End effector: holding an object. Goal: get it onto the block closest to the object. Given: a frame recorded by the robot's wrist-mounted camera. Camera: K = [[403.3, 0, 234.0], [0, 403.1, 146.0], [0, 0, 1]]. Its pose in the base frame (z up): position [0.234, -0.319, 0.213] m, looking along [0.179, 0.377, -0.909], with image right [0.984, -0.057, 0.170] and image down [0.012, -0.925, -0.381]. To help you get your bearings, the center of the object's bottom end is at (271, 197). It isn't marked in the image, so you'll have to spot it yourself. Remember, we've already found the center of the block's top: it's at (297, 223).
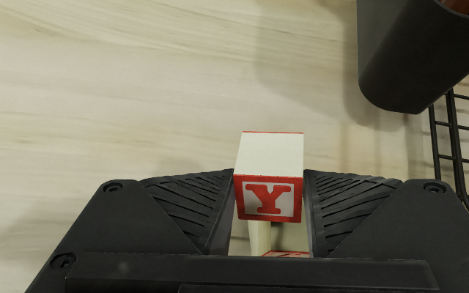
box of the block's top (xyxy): [270, 192, 326, 254]
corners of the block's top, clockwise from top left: (270, 192), (323, 196), (326, 254), (270, 251)
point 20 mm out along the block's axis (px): (311, 214)
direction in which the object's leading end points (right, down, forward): [0.08, 0.76, 0.65]
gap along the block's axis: 0.0130 m
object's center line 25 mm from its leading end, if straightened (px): (286, 181)
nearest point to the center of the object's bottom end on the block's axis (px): (306, 217)
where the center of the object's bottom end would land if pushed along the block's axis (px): (265, 203)
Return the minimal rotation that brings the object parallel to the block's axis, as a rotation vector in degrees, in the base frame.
[28, 12, 0]
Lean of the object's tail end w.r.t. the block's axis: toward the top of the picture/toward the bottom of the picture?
up
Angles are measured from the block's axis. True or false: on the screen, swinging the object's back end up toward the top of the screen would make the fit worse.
True
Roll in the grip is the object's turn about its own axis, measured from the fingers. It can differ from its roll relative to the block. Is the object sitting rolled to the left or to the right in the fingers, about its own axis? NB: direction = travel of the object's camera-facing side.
left
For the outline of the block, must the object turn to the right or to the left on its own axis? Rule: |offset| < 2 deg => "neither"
right
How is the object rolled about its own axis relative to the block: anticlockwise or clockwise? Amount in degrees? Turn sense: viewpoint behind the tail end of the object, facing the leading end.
clockwise, 8 deg
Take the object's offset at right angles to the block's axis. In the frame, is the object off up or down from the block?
up
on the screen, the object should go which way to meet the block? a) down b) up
a
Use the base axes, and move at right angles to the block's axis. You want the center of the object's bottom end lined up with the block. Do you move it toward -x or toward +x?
+x
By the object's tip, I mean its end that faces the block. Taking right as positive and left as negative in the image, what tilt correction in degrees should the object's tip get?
-13°
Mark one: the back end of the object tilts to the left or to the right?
left
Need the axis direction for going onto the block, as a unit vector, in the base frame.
[0.00, 0.00, -1.00]
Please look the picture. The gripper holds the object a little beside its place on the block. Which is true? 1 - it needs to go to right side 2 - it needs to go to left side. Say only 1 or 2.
1
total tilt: 31 deg
